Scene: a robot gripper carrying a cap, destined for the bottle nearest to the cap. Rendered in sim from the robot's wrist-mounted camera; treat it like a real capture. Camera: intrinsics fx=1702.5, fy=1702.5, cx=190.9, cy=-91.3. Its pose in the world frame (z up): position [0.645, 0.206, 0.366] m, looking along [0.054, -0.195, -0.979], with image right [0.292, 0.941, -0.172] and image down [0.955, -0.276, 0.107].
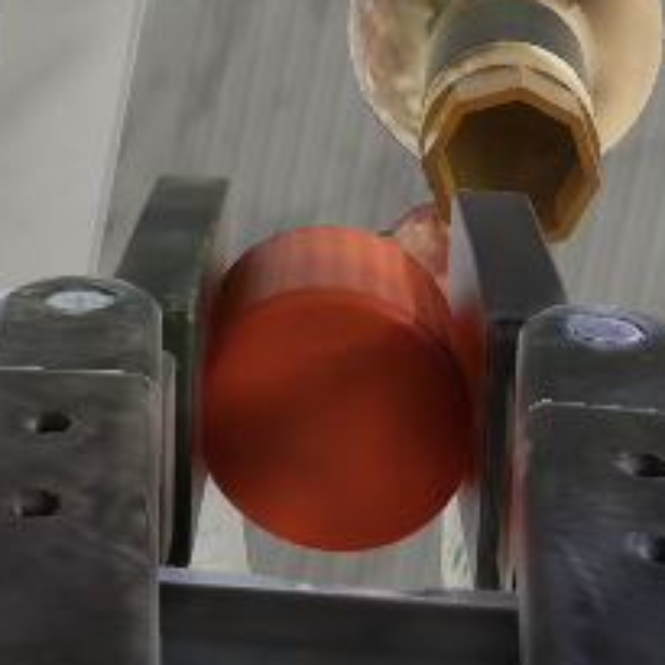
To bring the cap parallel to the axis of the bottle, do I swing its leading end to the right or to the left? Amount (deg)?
6° right
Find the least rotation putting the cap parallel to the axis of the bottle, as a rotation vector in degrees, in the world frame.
[5, -4, 0]
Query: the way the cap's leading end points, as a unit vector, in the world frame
[-0.06, -0.09, -0.99]
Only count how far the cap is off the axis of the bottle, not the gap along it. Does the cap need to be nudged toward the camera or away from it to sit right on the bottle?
Toward it
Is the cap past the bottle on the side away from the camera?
Yes
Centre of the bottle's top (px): (510, 171)
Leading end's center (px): (331, 342)
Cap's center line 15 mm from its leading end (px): (333, 413)
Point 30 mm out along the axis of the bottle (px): (514, 257)
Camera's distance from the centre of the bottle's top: 18.9 cm
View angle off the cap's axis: 22°
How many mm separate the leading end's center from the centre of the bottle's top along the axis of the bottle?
Hard to tell when looking along the axis: roughly 29 to 49 mm. A side view would help.
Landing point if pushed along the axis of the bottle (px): (357, 238)
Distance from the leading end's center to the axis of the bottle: 18.4 mm
